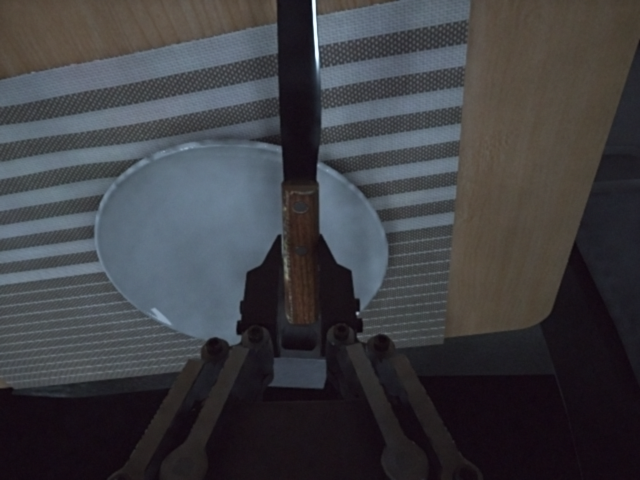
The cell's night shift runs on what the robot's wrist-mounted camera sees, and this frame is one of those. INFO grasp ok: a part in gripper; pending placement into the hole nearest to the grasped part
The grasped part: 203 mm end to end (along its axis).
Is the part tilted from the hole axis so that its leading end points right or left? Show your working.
Leading end at (302, 316)
50 mm back along its center line: (301, 260)
If it were straight, that would be at (313, 255)
The difference has a component of 10.9 px left
At about 2.04 px/mm, that's 10.9 / 2.04 = 5.3 mm
Its rear end leans asin(5.3 / 50) = 6° that way, so its leading end points right
Answer: Right

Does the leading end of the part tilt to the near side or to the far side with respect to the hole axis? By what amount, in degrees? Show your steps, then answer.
Leading end at (302, 316)
50 mm back along its center line: (301, 260)
If it were straight, that would be at (313, 255)
The difference has a component of 6.3 px to the near side
At about 1.44 px/mm, that's 6.3 / 1.44 = 4.4 mm
Its rear end leans asin(4.4 / 50) = 5° that way, so its leading end points to the far side
Answer: Far side, 5°

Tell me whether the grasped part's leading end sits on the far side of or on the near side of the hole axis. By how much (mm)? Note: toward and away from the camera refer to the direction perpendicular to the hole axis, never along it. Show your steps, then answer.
Leading end at (302, 316), hole at (298, 338)
Gap along the axis ≈ 27.2 mm
Pushed straight in, it lands at (298, 342)
Its miss has a component of 4.6 px to the near side
Scale that way ≈ 1.38 px/mm
Offset = 4.6 / 1.38 = 3.3 mm
Answer: Near side, 3.3 mm

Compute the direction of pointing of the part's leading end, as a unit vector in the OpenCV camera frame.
[-0.02, 0.68, 0.73]

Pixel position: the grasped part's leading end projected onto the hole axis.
(303, 311)
